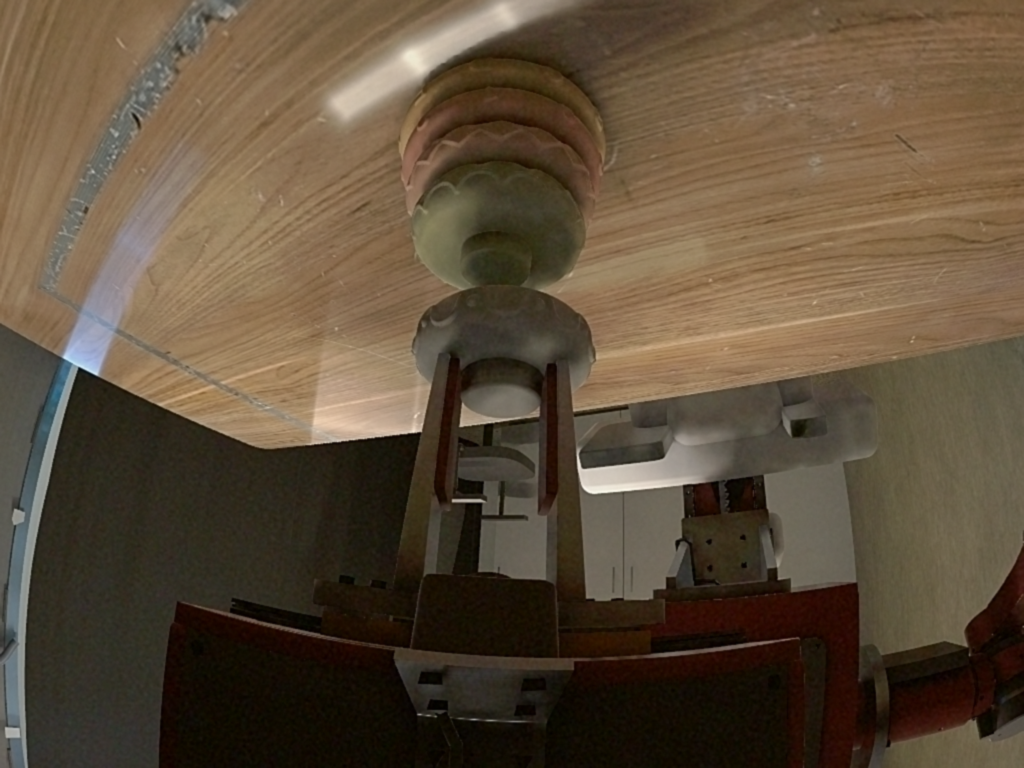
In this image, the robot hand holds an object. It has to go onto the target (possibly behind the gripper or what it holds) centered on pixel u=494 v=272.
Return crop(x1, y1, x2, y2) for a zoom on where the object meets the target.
crop(370, 210, 640, 480)
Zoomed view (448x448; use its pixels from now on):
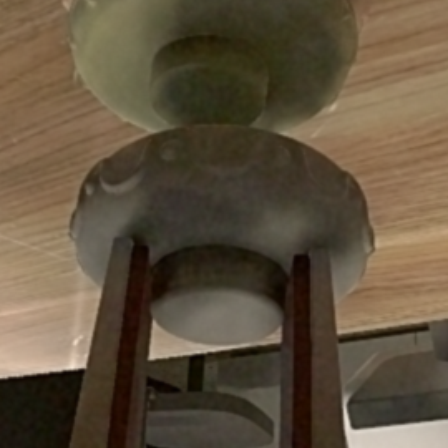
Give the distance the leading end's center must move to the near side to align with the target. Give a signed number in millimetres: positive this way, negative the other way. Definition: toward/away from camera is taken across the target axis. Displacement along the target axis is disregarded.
4.6
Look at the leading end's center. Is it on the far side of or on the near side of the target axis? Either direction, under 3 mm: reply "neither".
Far side
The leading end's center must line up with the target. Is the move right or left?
Left
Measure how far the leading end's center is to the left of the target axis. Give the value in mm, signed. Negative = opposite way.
-5.3
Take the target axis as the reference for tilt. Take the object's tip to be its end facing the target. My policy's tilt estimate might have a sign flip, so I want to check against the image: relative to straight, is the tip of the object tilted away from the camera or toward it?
The tip is tilted away from the camera.
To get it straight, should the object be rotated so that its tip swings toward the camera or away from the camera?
Toward the camera
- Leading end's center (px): (223, 205)
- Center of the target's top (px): (206, 104)
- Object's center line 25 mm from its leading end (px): (217, 312)
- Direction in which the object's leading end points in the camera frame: [0.04, -0.88, 0.48]
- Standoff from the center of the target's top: 22.6 mm
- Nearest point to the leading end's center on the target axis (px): (198, 191)
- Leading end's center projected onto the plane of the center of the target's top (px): (229, 118)
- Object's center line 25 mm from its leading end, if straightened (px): (216, 316)
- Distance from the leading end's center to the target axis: 7.0 mm
